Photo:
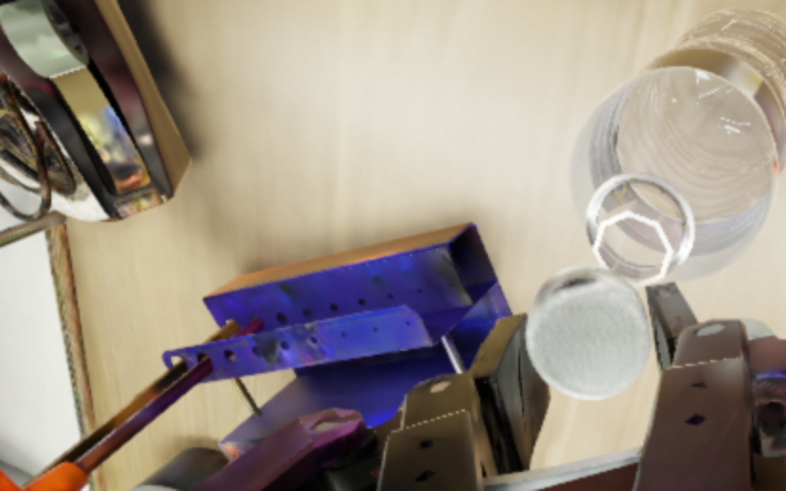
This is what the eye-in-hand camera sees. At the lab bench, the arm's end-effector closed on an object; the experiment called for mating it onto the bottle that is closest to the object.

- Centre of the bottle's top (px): (632, 250)
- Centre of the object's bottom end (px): (588, 324)
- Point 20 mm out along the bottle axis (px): (610, 283)
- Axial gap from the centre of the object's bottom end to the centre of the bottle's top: 36.6 mm
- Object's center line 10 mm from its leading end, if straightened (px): (573, 346)
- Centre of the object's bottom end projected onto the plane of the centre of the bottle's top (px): (632, 257)
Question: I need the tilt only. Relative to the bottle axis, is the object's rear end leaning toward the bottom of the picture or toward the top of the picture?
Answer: Up
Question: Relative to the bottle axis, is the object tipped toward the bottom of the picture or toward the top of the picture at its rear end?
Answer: Up
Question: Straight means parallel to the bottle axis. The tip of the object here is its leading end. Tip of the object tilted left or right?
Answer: Left
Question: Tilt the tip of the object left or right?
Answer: Right
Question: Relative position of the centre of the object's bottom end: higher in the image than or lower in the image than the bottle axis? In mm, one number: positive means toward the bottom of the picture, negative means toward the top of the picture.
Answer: 1.8
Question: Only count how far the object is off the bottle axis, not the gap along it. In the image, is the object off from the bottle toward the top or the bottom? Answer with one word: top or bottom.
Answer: bottom
